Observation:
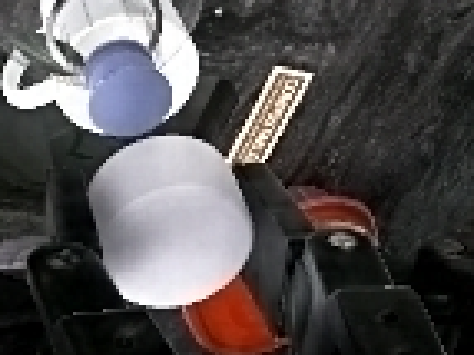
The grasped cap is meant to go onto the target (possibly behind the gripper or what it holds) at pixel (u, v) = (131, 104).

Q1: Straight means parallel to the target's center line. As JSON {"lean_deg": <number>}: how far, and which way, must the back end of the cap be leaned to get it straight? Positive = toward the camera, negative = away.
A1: {"lean_deg": -7.1}
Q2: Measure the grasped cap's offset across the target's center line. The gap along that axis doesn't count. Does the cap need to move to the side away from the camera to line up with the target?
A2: No
